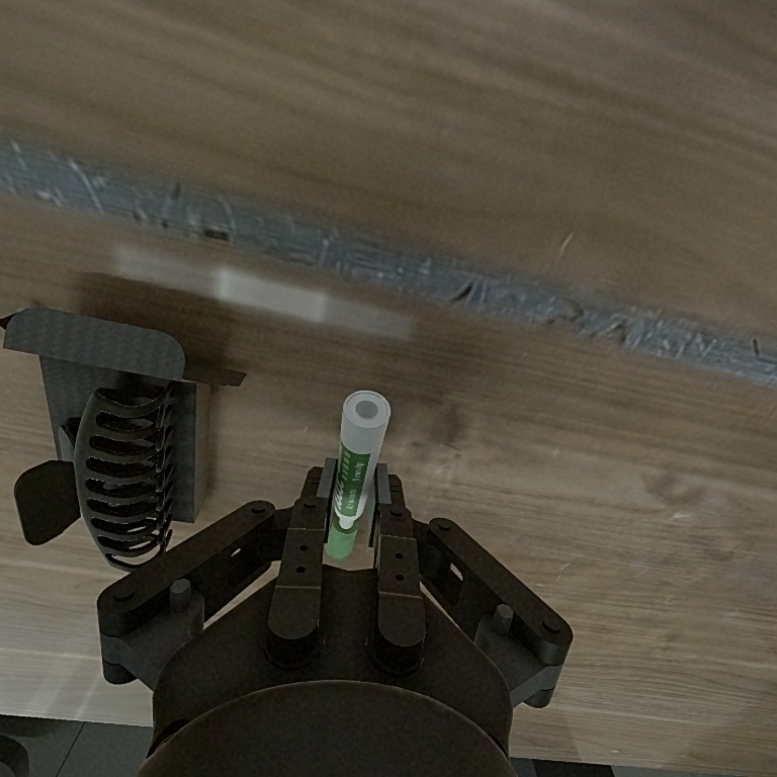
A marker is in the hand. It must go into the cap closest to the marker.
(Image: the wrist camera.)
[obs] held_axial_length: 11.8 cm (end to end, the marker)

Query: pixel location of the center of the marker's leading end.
(344, 527)
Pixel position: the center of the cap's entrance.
(345, 523)
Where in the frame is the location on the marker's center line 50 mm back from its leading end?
(350, 489)
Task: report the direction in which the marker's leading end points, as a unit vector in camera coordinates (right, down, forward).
[-0.15, 0.64, 0.75]
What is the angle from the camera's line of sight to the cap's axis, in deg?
43.1 degrees
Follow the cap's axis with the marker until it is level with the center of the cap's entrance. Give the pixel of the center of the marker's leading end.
(343, 530)
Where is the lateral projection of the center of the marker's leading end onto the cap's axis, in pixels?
(346, 521)
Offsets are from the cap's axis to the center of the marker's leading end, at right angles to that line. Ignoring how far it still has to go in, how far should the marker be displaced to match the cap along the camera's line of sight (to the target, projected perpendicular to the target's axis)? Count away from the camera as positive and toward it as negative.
+5.5 mm
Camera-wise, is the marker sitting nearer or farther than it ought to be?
nearer
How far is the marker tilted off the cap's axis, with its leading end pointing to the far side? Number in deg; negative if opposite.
21.2
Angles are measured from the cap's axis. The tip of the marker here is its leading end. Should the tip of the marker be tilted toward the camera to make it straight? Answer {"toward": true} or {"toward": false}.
{"toward": true}
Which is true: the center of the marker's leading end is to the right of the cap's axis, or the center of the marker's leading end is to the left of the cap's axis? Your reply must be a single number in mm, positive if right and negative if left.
-0.3
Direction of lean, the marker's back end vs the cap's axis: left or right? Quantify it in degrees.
left, 2.5 degrees
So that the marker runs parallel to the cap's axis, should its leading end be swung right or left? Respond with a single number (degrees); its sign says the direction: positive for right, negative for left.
-2.5
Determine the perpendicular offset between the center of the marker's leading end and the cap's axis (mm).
5.5 mm
